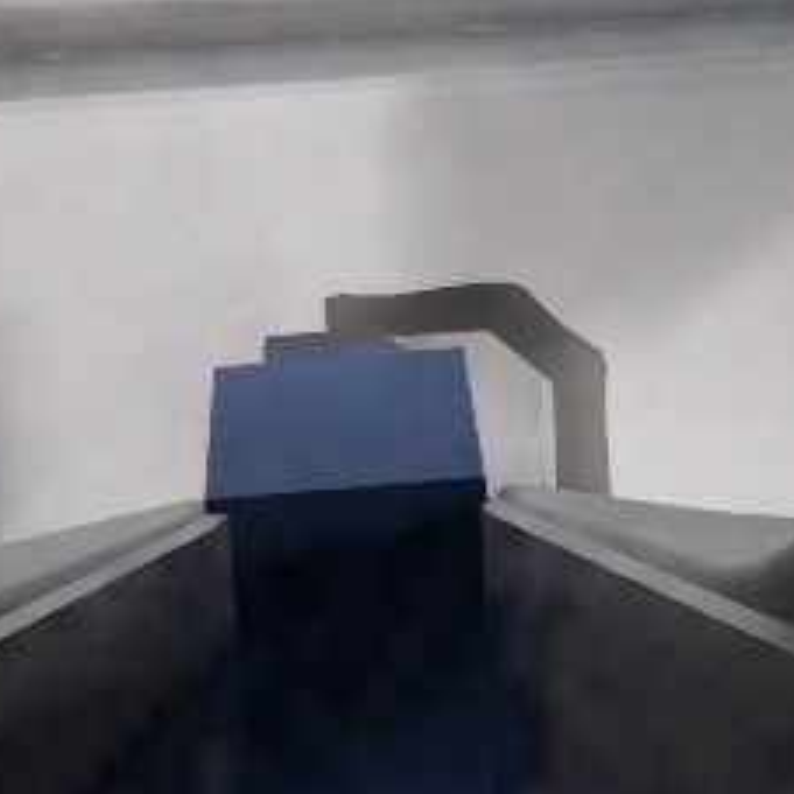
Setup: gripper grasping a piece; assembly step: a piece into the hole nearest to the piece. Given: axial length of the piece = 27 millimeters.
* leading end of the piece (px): (356, 481)
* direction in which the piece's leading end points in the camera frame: [-0.01, -0.38, 0.93]
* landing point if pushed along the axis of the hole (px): (352, 364)
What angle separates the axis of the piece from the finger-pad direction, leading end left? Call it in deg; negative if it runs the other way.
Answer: 0
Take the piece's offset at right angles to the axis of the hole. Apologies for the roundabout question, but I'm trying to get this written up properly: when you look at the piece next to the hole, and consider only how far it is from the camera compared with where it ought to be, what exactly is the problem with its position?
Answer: It's too close to the camera
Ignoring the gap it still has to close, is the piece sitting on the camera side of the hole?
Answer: Yes
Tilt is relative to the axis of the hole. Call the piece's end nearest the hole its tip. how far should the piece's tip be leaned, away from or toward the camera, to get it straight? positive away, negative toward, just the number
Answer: -2°
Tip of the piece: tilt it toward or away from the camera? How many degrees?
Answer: Toward, 2°
